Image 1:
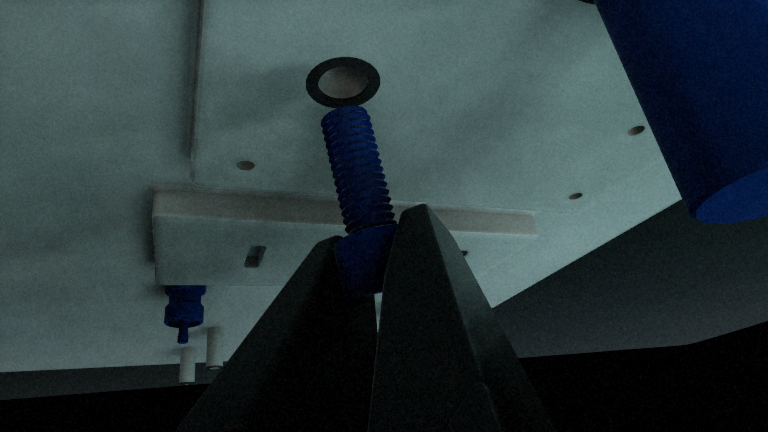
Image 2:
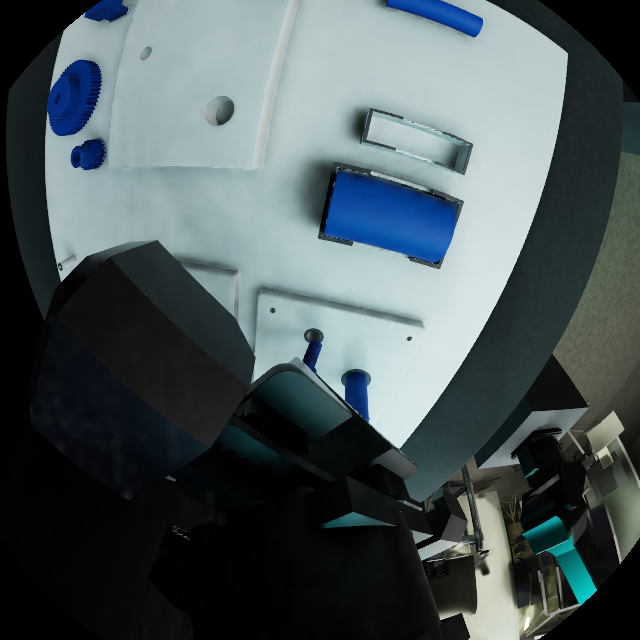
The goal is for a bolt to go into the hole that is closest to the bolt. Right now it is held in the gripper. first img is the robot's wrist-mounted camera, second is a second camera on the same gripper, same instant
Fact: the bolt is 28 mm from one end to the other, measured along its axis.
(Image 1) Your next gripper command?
Swing the bolt's tail end 7 deg left and 12 deg toward the camera, pivoting on its leading end. Shift the bolt 2.3 mm away from the camera. Then push it straight in.
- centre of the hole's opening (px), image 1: (343, 84)
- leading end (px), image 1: (344, 118)
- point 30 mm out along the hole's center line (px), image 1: (360, 239)
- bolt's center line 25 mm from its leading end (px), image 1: (380, 265)
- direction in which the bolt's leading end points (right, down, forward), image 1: [-0.24, -0.94, 0.25]
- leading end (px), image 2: (315, 344)
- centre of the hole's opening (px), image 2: (313, 336)
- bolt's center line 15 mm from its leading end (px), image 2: (308, 362)
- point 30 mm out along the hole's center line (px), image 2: (308, 368)
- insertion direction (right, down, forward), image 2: [0.09, -0.54, 0.83]
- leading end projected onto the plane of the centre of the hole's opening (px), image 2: (317, 335)
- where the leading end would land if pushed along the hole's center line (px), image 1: (340, 75)
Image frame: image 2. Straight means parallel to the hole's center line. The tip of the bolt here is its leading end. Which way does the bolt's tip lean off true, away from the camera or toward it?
Toward
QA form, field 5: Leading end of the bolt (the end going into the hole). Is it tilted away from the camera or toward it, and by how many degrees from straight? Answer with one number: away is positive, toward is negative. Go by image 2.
-10°
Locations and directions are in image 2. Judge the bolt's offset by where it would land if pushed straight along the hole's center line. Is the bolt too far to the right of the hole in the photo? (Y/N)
Y
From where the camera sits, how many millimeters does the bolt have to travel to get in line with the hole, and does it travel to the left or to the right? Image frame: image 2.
2.1 mm, to the left
